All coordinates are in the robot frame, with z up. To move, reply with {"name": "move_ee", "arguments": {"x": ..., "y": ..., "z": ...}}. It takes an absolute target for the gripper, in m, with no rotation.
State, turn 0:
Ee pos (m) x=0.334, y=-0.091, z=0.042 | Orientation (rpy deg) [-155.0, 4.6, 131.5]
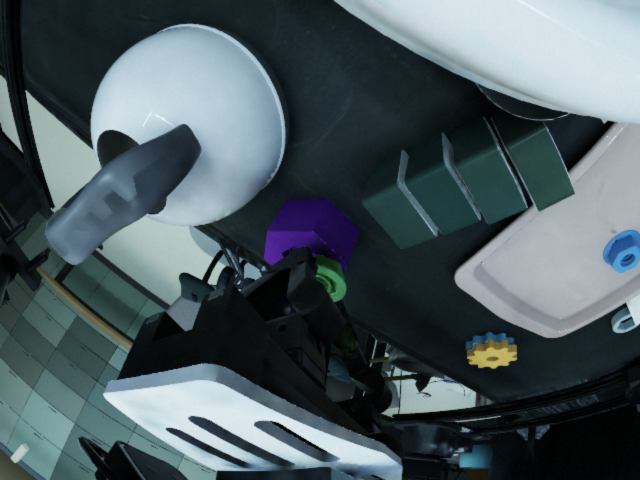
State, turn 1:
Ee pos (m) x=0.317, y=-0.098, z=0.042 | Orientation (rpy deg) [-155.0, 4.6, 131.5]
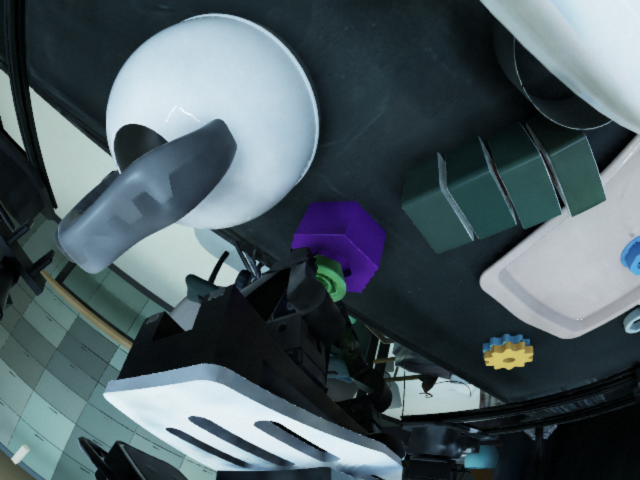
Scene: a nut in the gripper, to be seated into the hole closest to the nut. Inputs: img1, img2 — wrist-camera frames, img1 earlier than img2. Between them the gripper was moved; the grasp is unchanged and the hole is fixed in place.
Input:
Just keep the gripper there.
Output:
{"name": "move_ee", "arguments": {"x": 0.317, "y": -0.098, "z": 0.042}}
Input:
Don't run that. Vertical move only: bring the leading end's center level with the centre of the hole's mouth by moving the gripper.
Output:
{"name": "move_ee", "arguments": {"x": 0.317, "y": -0.098, "z": 0.036}}
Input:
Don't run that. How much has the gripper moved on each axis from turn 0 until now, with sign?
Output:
x=-0.017, y=-0.007, z=0.000
